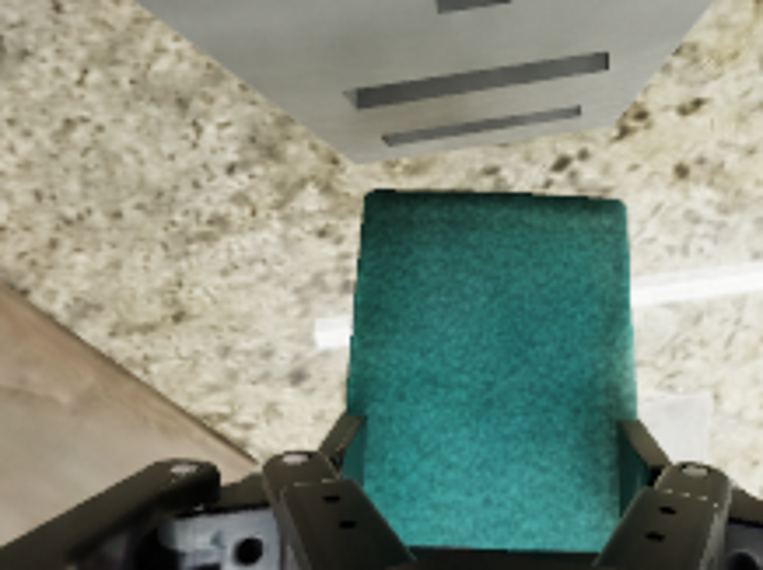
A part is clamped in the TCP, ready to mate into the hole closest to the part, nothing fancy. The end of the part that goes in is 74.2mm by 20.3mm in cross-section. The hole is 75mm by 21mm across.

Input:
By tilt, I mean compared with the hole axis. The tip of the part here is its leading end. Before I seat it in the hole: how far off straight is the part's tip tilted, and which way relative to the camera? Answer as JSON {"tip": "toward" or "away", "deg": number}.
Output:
{"tip": "away", "deg": 15}
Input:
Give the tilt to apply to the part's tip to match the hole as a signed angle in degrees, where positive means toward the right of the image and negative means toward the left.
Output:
-9°
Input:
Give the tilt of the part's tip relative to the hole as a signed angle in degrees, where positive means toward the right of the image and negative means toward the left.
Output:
+9°
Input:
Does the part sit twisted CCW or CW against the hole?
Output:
It sits twisted 3° CW.
